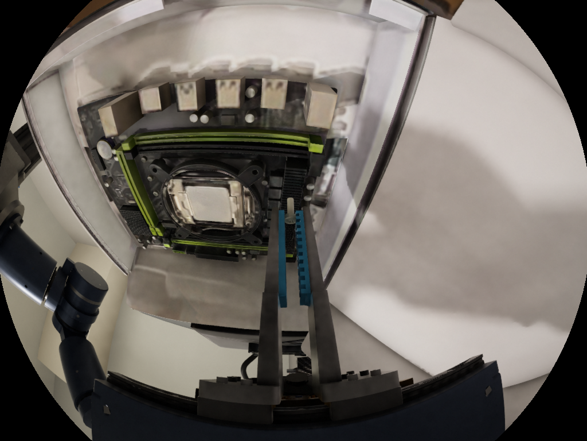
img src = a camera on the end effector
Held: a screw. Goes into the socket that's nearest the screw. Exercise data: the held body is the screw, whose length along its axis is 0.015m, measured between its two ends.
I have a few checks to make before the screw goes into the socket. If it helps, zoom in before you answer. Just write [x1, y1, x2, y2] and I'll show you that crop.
[230, 160, 330, 260]
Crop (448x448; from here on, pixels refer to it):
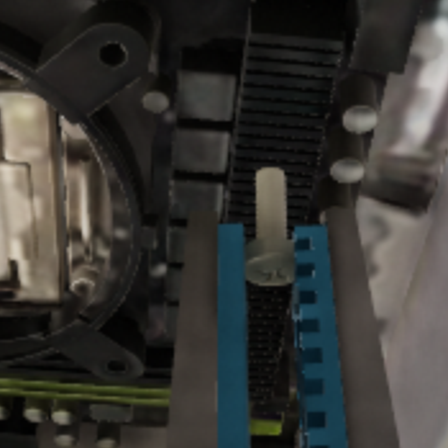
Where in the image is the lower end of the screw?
[270, 173]
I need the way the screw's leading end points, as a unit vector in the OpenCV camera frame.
[-0.03, -0.88, 0.47]
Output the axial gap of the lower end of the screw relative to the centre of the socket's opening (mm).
24.3 mm
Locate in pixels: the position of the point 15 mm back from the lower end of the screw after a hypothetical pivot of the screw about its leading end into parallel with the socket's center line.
[271, 255]
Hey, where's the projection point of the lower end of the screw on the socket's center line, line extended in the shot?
[91, 160]
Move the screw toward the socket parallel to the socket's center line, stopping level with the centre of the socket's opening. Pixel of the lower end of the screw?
[268, 67]
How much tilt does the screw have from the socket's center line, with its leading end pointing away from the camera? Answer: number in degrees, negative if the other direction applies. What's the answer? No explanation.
-14.2
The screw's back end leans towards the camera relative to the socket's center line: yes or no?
No
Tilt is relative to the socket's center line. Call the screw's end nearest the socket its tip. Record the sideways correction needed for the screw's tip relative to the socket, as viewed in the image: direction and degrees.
Right, 2.4°
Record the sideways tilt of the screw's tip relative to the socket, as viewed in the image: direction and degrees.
Left, 2.4°
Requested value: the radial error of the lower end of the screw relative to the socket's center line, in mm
23.8 mm
